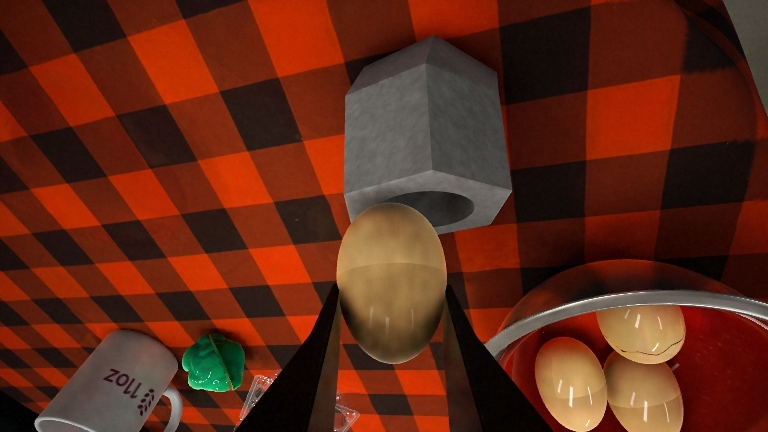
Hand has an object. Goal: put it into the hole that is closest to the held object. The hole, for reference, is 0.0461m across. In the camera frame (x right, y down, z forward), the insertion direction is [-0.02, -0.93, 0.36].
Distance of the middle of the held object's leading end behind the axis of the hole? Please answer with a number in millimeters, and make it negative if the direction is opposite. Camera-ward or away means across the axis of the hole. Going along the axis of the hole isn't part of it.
-12.8
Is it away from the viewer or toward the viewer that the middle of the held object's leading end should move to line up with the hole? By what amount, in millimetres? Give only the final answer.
Away, 12.8 mm
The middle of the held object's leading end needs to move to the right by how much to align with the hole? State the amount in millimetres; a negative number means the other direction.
15.6
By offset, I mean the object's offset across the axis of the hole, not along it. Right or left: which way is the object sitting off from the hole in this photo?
left
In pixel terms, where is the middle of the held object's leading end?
(389, 205)
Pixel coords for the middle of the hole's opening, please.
(424, 211)
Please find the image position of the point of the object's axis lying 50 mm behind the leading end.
(393, 323)
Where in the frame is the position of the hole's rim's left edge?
(374, 213)
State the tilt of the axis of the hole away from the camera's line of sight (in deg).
68.5 degrees
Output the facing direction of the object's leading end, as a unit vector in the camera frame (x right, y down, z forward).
[-0.03, -0.94, 0.35]
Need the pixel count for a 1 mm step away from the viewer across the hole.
0.8
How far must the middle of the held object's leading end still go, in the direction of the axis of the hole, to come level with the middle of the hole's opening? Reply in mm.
1.6 mm
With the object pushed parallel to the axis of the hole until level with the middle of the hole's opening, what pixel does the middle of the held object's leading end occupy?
(389, 202)
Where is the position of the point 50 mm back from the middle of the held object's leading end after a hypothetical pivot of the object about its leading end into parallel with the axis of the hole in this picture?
(392, 322)
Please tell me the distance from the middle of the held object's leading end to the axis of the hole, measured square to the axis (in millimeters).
20.2 mm
